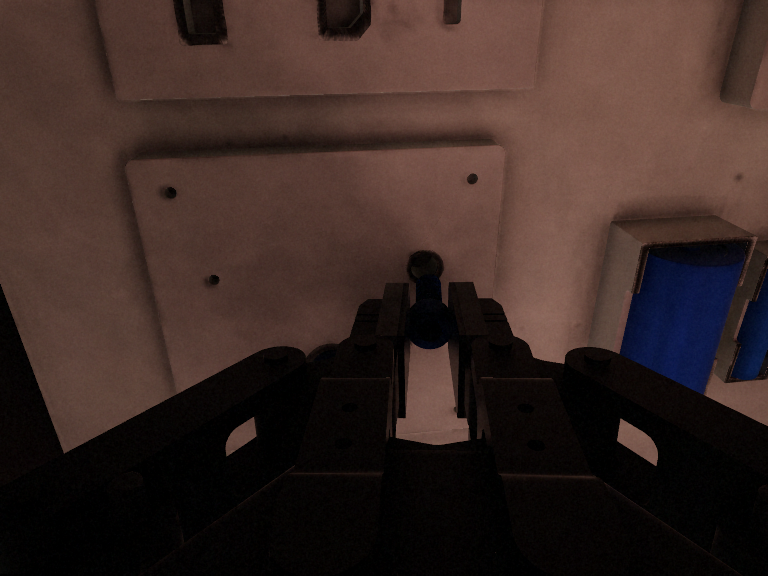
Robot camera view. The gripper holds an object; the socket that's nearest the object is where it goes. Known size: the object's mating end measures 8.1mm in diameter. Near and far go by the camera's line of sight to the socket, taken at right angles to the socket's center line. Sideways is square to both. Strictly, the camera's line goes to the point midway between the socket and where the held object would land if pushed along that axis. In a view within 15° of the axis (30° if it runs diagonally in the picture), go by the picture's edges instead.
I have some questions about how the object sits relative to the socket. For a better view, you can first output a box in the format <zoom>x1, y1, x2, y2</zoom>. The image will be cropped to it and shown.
<zoom>380, 240, 490, 350</zoom>
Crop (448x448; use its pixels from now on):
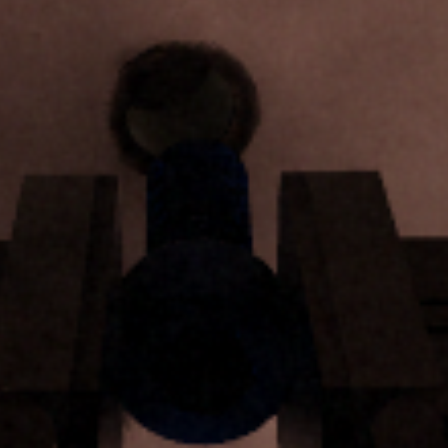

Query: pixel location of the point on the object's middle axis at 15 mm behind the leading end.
x=199, y=276

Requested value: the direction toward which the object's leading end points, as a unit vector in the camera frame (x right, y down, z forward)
[0.06, -0.48, 0.88]

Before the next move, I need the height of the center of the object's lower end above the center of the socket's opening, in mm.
4

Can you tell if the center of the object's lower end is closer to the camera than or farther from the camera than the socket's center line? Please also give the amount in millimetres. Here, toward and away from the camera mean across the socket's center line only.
4 mm farther

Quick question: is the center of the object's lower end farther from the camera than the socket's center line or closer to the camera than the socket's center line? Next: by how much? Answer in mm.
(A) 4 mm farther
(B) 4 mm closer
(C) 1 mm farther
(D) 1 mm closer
A

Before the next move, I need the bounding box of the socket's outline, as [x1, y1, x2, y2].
[128, 62, 234, 161]

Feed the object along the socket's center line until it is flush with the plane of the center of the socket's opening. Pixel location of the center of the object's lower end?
x=186, y=158

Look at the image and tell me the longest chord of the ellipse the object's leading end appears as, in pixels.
102

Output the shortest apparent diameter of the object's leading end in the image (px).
89

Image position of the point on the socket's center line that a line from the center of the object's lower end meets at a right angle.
x=191, y=134

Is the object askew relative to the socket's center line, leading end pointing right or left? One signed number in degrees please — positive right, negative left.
10.2

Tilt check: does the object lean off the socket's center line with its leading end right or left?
right

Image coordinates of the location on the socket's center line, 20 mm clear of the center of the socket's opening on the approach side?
x=233, y=227

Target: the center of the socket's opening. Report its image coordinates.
x=181, y=112

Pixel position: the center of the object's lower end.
x=196, y=180

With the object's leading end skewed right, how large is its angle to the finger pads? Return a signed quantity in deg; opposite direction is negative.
0.1

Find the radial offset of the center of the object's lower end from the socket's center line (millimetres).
4
